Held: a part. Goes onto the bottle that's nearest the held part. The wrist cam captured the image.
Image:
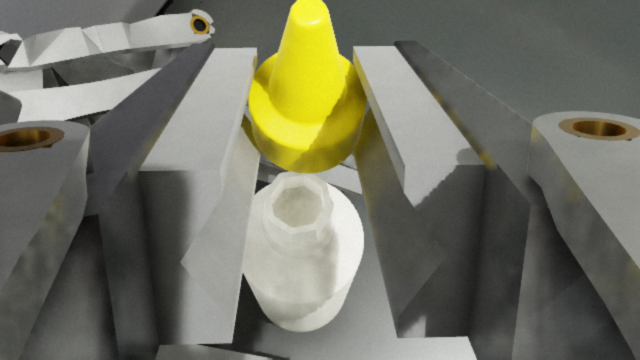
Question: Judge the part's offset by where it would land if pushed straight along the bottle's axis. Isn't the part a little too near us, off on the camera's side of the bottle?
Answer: No
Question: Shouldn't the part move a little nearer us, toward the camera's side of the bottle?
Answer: Yes
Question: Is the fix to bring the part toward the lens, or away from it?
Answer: Toward the lens, 5.9 mm.
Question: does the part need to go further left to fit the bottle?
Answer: yes
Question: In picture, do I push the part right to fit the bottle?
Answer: No
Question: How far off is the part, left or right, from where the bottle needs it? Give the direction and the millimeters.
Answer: 2.0 mm right
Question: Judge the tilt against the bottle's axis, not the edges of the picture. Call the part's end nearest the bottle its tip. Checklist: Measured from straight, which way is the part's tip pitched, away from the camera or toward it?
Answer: The tip is pitched 5° toward the camera.
